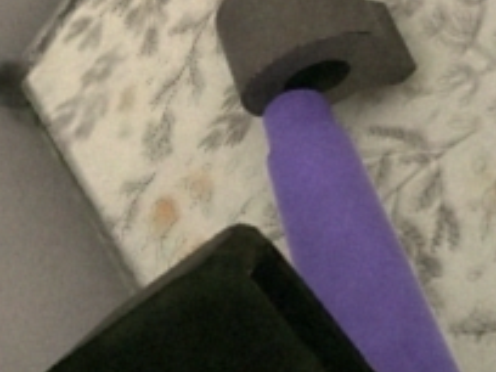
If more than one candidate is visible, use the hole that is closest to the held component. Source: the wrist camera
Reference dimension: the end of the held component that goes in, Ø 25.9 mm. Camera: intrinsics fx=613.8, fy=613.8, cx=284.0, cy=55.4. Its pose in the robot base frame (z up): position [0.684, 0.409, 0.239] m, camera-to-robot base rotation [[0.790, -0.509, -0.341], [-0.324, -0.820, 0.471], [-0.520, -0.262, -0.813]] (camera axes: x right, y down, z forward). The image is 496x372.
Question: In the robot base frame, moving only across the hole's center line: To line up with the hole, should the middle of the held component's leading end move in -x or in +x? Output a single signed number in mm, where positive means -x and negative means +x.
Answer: -11

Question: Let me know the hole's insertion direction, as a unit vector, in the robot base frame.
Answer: [0.00, 1.00, 0.00]

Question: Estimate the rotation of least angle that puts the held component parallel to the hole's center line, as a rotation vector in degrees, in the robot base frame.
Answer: [19, 0, -7]

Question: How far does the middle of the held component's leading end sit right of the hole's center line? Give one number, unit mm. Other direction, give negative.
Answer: -12

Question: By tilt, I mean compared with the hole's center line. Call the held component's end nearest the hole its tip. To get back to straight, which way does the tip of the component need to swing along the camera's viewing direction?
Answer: Toward the camera
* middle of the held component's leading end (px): (295, 112)
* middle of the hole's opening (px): (317, 79)
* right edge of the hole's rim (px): (350, 66)
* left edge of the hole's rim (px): (283, 93)
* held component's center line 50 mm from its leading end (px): (336, 227)
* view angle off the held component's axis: 47 degrees
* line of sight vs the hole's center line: 65 degrees
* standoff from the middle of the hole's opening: 9 mm
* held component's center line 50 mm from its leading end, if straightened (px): (346, 245)
